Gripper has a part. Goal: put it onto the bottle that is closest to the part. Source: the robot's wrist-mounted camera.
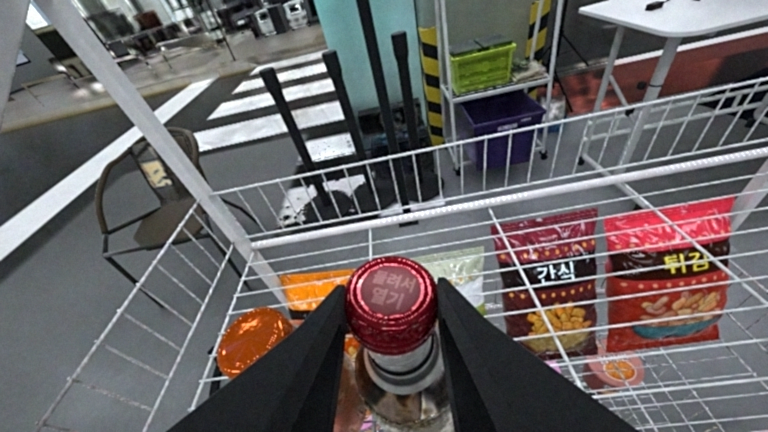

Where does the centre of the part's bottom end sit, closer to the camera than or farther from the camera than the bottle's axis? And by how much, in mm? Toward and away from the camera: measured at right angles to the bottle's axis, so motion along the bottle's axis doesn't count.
5.6 mm closer
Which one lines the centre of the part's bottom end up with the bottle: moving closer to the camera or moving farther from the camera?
farther
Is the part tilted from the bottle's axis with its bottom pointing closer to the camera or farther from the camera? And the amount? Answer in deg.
1° closer
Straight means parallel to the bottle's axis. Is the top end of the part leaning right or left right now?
Right
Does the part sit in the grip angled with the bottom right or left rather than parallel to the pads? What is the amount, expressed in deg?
1° right
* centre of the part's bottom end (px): (391, 312)
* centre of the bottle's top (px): (394, 324)
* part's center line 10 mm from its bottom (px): (391, 297)
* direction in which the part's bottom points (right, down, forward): [0.05, 0.78, 0.62]
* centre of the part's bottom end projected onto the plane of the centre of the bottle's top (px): (400, 334)
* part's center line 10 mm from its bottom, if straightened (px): (387, 299)
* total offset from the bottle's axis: 5.7 mm
